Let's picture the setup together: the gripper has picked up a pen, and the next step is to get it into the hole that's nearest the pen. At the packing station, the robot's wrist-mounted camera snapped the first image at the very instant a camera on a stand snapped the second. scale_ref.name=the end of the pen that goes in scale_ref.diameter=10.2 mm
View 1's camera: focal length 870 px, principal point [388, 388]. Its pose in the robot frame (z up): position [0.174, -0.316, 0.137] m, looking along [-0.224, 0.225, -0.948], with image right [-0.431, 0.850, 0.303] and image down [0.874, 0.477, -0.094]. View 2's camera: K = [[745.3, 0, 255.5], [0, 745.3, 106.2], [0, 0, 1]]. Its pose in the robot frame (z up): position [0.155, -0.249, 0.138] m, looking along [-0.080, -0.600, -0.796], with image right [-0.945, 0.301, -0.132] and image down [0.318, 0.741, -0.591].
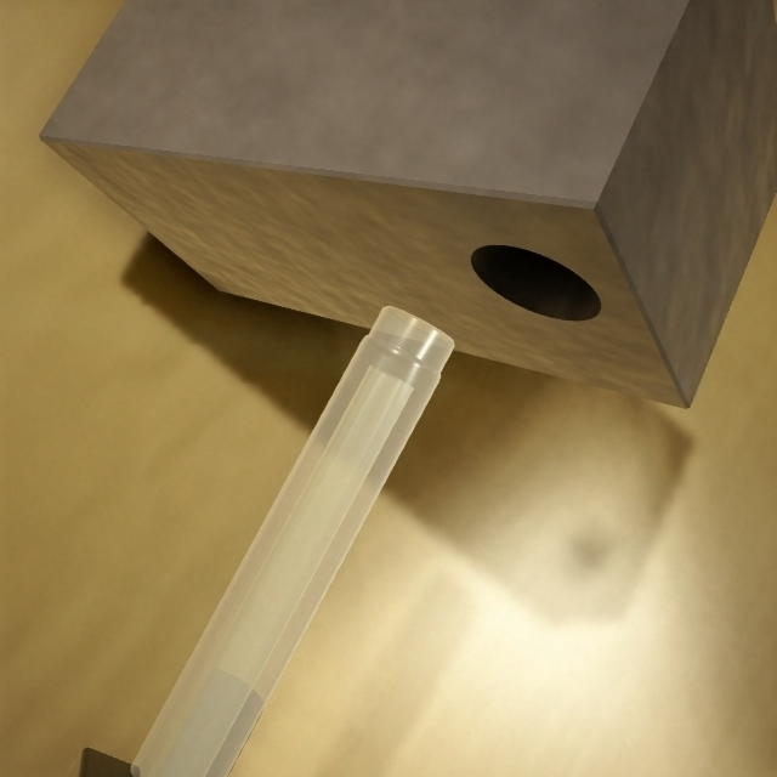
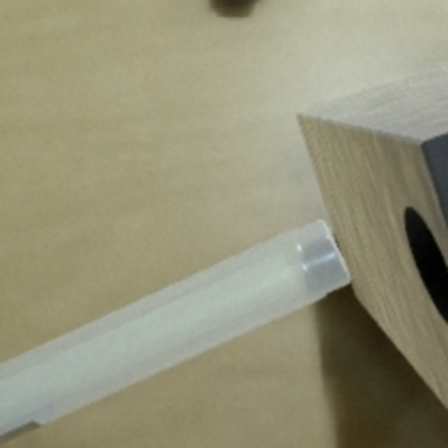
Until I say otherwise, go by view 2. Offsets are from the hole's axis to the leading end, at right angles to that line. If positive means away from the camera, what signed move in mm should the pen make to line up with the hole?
-8.3 mm

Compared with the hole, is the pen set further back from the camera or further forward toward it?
Further back

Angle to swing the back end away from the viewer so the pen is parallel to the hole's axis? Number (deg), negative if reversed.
-9.8

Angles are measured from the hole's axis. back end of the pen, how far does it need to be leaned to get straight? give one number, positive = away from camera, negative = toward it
-9.8°

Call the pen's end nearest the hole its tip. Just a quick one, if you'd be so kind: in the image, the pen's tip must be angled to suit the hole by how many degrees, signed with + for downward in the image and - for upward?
+4.6°

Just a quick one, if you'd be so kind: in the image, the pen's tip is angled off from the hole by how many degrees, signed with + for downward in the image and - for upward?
-4.6°
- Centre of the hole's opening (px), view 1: [534, 284]
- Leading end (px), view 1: [420, 324]
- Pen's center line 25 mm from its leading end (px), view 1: [318, 512]
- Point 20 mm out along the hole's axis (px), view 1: [463, 437]
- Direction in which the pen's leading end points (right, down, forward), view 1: [0.47, -0.88, 0.04]
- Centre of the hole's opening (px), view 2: [430, 267]
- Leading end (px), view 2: [337, 249]
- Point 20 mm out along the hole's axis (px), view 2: [283, 320]
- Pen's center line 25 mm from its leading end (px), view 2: [176, 323]
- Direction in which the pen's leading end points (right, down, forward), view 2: [0.90, -0.43, -0.07]
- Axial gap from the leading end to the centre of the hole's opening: 9.5 mm
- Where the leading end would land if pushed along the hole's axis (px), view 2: [400, 227]
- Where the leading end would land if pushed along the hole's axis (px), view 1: [453, 256]

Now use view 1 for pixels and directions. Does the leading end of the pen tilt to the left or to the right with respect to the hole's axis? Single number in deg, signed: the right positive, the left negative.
2.6

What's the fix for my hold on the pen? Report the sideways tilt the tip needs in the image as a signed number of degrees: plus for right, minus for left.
-2.6°
